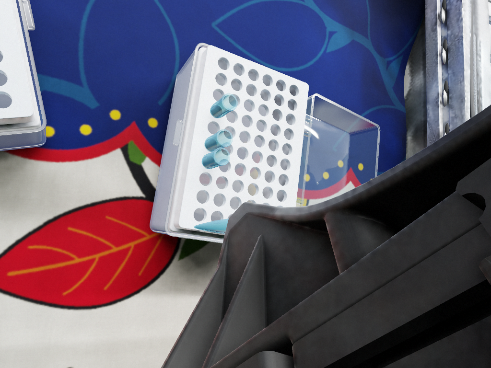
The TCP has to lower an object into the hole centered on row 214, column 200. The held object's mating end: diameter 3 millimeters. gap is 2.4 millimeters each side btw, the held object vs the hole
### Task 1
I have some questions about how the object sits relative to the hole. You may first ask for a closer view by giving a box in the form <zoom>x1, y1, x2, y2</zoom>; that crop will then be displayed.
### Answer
<zoom>130, 190, 230, 290</zoom>
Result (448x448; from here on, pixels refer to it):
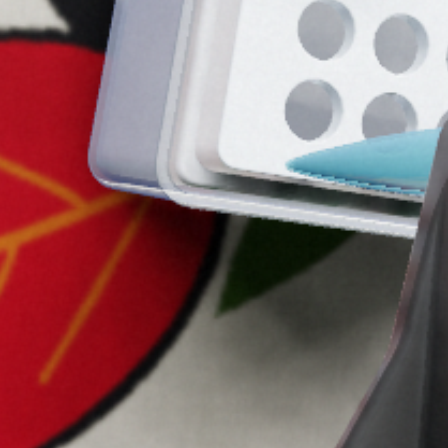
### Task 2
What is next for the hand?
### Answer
Move the object 7 mm toward the top of the picture and 4 mm to the far side. Then push it straight in.
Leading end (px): (290, 165)
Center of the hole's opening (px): (314, 111)
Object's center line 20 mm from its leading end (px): (351, 164)
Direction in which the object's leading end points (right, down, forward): [-0.47, 0.11, 0.88]
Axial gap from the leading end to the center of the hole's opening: 3 mm
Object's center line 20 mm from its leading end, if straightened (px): (350, 167)
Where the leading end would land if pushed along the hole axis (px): (281, 164)
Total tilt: 1°
